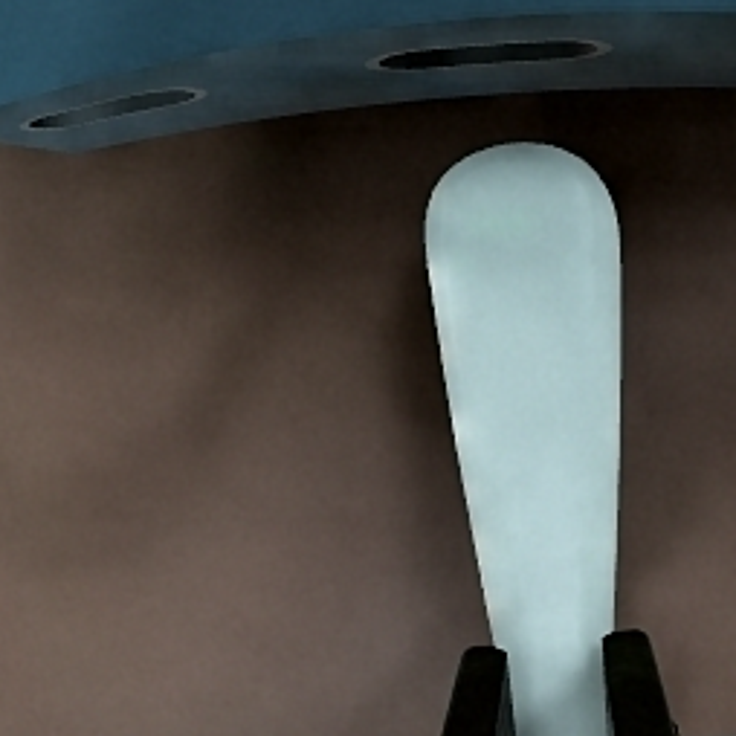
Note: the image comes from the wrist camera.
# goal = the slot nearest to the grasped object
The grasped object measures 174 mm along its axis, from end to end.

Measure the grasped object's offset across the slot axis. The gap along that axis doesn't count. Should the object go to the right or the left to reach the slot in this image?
The left
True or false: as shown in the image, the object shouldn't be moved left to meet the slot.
False
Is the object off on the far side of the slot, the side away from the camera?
Yes
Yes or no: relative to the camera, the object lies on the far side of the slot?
Yes
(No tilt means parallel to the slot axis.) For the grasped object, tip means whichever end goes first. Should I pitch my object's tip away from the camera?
No.
